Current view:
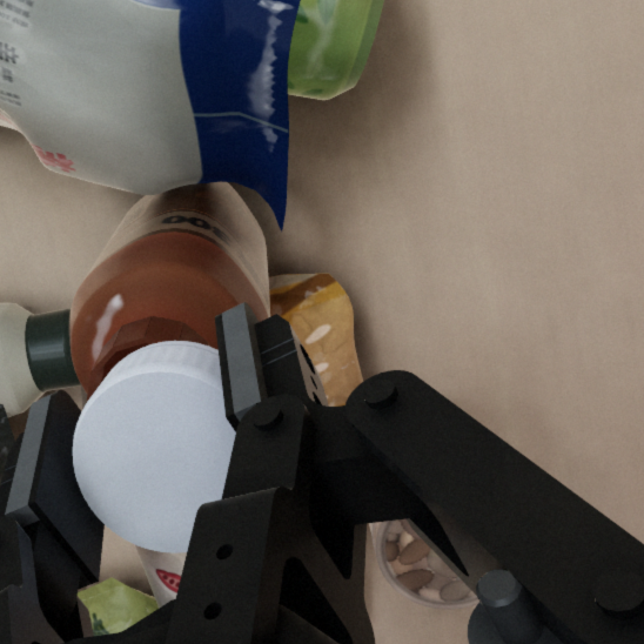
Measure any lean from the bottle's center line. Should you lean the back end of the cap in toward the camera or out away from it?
away
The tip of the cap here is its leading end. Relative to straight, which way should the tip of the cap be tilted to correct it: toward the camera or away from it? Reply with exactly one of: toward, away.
toward
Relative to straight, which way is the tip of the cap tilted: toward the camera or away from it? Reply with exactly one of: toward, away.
away
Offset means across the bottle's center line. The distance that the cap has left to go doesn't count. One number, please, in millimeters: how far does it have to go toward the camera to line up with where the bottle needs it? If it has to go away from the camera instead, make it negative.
-11.1 mm
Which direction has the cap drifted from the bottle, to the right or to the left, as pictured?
It has drifted to the right.
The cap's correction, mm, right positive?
-8.5 mm
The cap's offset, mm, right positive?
8.5 mm
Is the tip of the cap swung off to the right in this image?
Yes.
